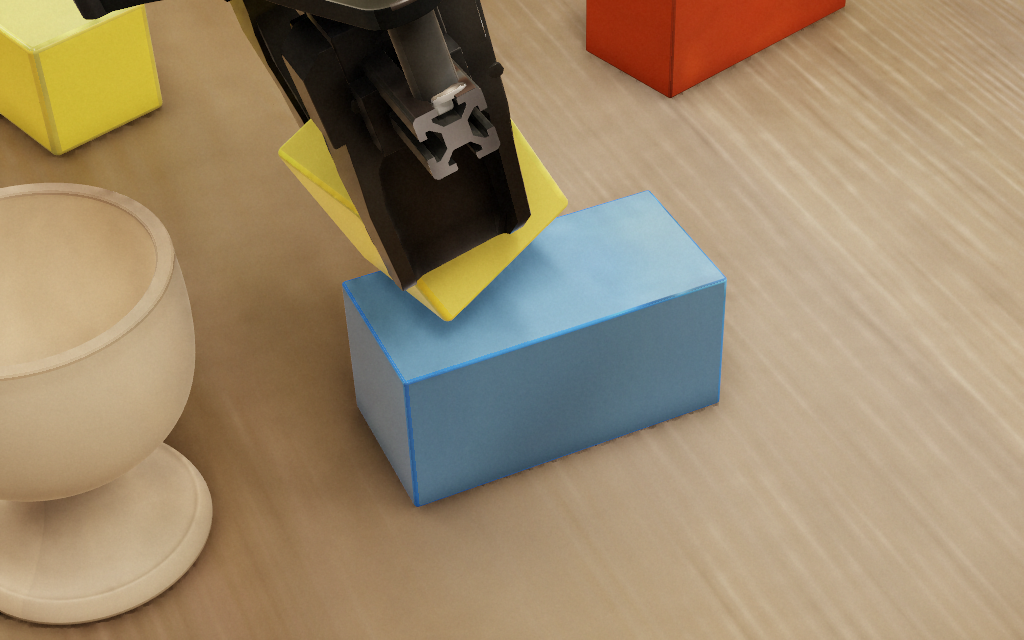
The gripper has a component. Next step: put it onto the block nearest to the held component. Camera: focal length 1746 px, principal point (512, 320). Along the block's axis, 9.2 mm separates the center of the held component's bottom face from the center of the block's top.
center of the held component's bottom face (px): (464, 231)
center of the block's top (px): (533, 280)
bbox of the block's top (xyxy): [339, 187, 730, 385]
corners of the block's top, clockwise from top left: (339, 281), (649, 187), (730, 278), (402, 385)
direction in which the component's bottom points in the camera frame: [0.46, 0.58, 0.67]
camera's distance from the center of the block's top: 30.6 cm
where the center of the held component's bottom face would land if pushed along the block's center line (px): (467, 272)

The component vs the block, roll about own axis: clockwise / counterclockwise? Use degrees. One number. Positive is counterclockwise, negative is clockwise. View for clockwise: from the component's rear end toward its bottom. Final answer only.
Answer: +11

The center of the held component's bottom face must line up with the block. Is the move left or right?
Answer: right

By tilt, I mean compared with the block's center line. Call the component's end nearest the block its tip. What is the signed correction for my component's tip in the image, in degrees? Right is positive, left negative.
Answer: -26°

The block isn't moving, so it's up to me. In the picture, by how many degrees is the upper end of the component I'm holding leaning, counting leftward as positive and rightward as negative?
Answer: 26°

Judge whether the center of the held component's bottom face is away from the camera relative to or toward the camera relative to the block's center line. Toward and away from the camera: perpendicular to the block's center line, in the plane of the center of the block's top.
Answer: away

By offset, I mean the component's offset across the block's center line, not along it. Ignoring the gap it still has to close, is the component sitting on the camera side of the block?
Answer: No

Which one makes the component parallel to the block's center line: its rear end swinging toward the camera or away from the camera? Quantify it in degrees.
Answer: away, 7°

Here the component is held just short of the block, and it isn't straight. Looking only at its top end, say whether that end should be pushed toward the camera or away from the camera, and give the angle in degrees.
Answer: Away from the camera, 7°
